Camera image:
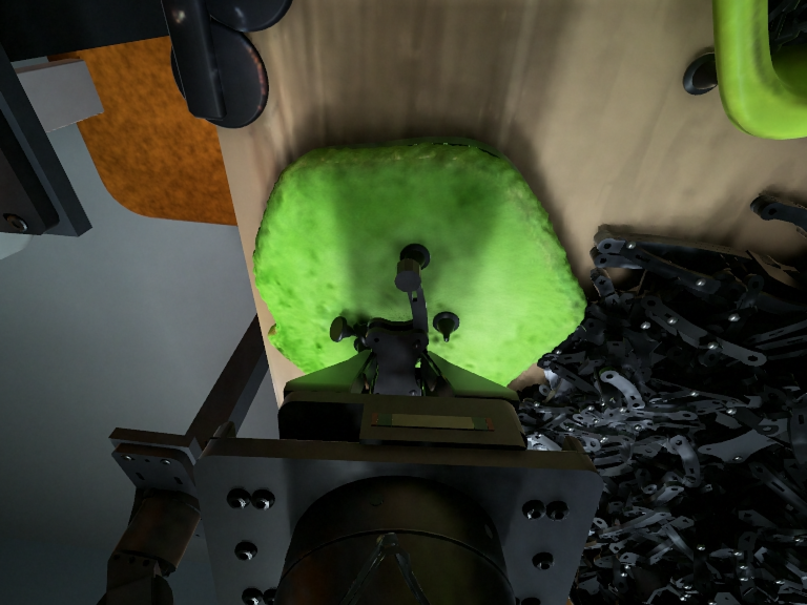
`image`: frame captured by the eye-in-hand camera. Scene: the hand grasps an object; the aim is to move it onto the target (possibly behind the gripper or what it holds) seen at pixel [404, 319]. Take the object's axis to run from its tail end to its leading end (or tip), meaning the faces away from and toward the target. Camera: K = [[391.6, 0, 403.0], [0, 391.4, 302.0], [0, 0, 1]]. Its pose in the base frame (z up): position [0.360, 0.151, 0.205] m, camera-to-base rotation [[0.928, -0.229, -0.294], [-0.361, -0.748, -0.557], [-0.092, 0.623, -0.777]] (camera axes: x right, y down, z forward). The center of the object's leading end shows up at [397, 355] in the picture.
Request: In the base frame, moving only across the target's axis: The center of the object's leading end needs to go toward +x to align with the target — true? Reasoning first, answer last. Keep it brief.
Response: Move to the right ≈ 1.5 mm, along [0.89, -0.46, 0.00]
Move further from the camera ≈ 7.7 mm, along [-0.46, -0.89, 0.00]
x: 1.5 × 0.89 + 7.7 × -0.46 = -2.2 mm
Answer: No
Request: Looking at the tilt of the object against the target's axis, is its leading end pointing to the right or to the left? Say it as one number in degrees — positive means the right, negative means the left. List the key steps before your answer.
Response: Leading end at [397, 355]
10 mm back along its center line: [396, 370]
If it were straight, that would be at [394, 370]
The difference has a component of 1.6 px to the right
At about 2.06 px/mm, that's 1.6 / 2.06 = 0.8 mm
Its tail end leans asin(0.8 / 10) = 5° that way, so its leading end points to the left
Answer: -5
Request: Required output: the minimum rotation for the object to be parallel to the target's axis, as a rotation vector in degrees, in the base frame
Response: [-1, -4, 0]
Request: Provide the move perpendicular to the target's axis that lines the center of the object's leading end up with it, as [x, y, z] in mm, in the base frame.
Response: [-2.2, -7.5, 0.0]
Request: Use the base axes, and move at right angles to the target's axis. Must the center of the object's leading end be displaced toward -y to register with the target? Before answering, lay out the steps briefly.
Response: Move to the right ≈ 1.5 mm, along [0.89, -0.46, 0.00]
Move further from the camera ≈ 7.7 mm, along [-0.46, -0.89, 0.00]
y: 1.5 × -0.46 + 7.7 × -0.89 = -7.5 mm
Answer: Yes
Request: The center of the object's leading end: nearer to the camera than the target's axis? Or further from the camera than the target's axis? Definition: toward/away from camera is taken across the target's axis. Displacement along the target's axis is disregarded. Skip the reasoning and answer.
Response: Nearer
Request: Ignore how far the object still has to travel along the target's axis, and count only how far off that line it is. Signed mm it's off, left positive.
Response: 1.5 mm
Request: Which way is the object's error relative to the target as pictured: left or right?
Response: Left
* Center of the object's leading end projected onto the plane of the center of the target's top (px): [403, 308]
